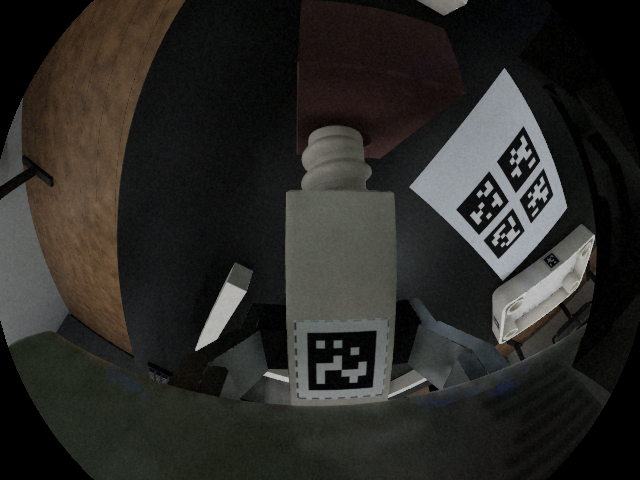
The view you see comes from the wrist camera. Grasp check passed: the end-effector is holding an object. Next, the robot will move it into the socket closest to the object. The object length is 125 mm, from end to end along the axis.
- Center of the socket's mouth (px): [342, 140]
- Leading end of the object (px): [335, 138]
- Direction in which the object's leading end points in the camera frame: [-0.01, -1.00, 0.07]
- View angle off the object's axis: 61 degrees
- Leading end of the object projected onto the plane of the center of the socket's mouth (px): [335, 129]
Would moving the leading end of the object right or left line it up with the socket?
Right
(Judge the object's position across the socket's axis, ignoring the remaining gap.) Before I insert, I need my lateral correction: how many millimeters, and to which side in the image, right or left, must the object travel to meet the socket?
3 mm, right
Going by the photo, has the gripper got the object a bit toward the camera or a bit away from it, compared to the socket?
A bit toward the camera, 12 mm.
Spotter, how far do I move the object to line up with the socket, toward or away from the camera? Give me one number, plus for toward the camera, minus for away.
-12 mm
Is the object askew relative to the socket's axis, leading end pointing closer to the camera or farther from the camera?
Farther
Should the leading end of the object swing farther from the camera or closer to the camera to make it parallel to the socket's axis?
Closer
